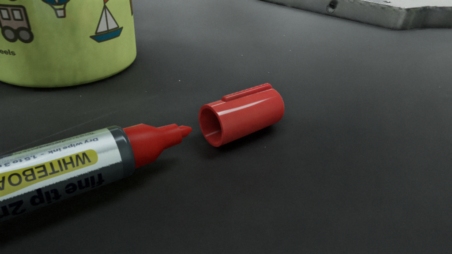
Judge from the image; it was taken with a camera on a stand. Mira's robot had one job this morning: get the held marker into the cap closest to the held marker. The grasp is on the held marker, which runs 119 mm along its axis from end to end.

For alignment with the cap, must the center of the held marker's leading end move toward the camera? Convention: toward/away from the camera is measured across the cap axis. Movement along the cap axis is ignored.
no

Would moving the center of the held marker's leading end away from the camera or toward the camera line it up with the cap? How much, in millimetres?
2.7 mm away

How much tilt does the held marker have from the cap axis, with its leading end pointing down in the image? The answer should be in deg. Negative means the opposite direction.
1

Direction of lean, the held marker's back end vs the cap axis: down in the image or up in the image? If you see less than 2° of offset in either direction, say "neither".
neither
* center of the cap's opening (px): [210, 126]
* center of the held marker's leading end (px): [191, 128]
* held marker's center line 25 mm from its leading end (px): [128, 148]
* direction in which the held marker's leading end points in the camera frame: [0.80, -0.27, 0.53]
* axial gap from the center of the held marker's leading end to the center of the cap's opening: 9.7 mm
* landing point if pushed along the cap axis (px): [212, 121]
